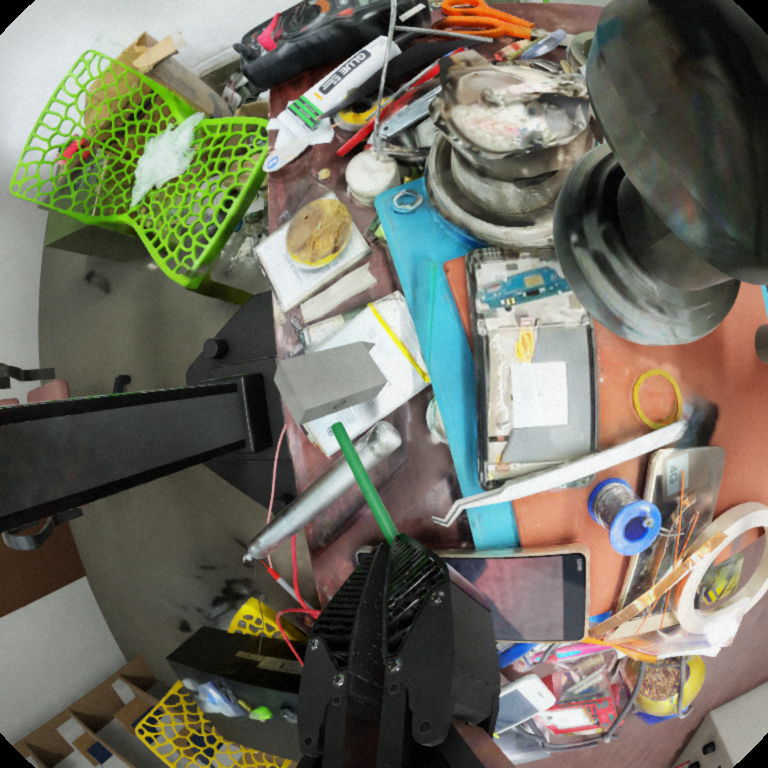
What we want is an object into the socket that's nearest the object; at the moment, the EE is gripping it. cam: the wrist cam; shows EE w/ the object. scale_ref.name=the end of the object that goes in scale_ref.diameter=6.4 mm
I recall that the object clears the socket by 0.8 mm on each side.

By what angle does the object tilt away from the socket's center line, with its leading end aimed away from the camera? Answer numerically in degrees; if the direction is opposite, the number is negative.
10.0
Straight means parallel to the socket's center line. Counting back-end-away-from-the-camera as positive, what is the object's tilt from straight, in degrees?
-10.0 degrees
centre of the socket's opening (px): (339, 404)
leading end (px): (336, 424)
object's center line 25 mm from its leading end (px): (356, 465)
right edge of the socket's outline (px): (346, 400)
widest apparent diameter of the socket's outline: 15 px
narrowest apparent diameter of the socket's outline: 5 px
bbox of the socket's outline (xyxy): [333, 400, 346, 409]
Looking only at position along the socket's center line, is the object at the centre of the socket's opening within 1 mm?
no
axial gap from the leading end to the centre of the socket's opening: 7.9 mm
